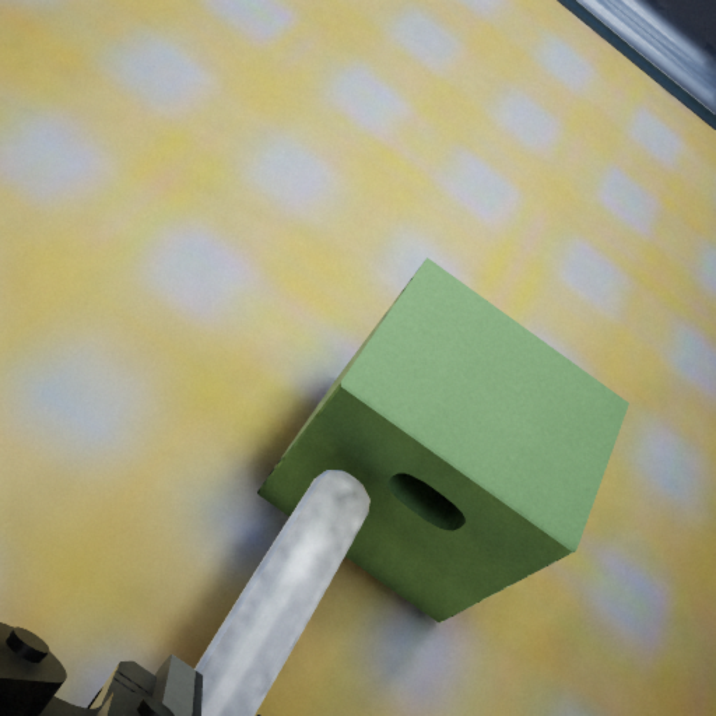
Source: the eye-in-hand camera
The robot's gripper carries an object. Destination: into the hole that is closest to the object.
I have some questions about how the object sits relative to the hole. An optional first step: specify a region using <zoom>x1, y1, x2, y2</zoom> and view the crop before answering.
<zoom>220, 350, 550, 680</zoom>
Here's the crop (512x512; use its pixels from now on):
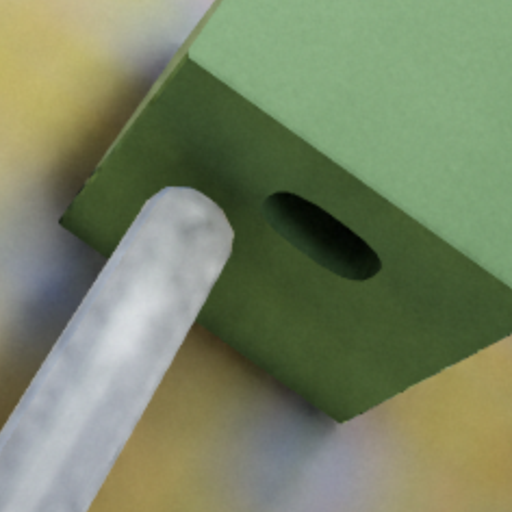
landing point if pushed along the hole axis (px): (216, 183)

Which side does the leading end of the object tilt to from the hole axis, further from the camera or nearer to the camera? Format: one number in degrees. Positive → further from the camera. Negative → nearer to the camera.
-1
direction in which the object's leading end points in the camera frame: [0.47, -0.65, 0.61]

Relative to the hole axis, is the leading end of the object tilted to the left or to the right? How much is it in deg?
1 deg right

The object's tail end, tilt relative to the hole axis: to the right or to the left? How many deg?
1 deg left
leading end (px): (206, 199)
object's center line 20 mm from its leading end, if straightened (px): (139, 308)
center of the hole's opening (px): (320, 237)

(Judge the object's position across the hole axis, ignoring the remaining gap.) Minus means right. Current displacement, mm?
17 mm

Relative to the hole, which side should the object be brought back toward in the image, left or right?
Right
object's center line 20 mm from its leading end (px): (137, 308)
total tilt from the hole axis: 1 deg
